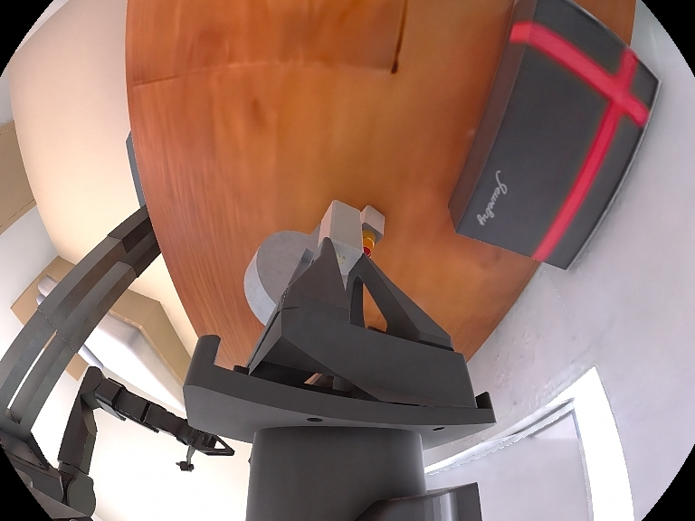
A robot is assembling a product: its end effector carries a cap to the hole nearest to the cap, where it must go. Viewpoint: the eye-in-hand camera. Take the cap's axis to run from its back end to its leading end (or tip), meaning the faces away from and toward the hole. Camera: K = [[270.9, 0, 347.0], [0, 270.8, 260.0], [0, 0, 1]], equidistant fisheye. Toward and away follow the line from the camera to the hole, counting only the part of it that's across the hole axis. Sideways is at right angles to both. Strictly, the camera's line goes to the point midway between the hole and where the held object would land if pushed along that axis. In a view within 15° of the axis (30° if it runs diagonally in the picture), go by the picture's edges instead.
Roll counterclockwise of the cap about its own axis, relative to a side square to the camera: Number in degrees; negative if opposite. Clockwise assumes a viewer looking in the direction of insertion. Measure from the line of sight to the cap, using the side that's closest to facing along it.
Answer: 18
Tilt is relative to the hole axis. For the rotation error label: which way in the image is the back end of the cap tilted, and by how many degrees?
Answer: Left, 8°
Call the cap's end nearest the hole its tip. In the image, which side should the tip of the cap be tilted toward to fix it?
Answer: Left
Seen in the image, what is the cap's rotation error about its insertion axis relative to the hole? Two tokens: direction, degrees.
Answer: anticlockwise 10
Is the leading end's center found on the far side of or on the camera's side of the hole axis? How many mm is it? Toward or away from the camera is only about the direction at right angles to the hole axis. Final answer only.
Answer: 6 mm to the camera's side
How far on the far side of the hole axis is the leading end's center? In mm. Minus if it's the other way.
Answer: -6
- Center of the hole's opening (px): (310, 274)
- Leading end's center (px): (332, 247)
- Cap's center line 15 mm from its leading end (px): (343, 231)
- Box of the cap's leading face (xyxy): [314, 222, 347, 277]
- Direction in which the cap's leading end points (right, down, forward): [-0.47, 0.66, 0.59]
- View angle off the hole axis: 47°
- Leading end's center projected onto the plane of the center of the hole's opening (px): (306, 277)
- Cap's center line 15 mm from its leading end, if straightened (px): (345, 233)
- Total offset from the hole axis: 6 mm
